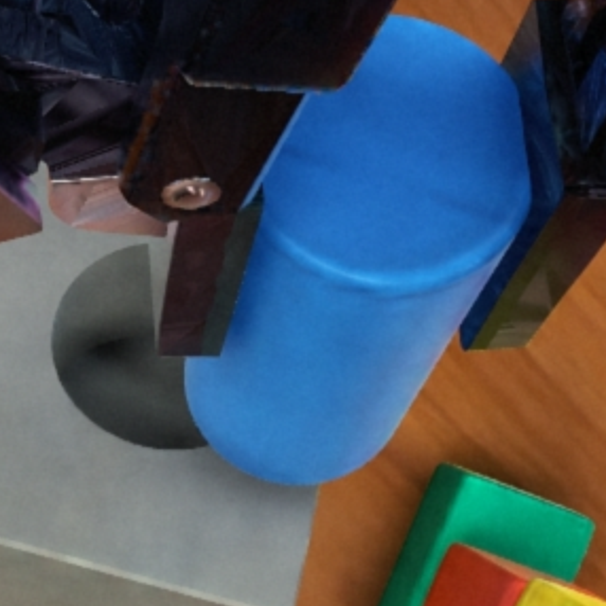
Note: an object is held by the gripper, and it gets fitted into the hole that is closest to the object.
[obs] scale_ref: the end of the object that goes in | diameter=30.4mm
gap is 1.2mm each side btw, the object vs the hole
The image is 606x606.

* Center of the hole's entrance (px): (168, 342)
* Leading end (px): (294, 380)
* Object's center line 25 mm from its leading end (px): (326, 302)
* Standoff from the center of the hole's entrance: 3.6 mm
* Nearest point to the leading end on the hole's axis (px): (172, 329)
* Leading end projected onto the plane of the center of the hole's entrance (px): (289, 392)

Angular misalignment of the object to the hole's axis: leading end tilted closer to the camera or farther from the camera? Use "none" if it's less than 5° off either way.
Farther

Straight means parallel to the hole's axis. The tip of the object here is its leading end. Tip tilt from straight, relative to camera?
8° away from the camera.

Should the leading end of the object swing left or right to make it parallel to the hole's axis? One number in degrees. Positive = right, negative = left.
-1

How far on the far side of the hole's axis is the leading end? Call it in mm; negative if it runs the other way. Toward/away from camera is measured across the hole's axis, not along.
-1.6
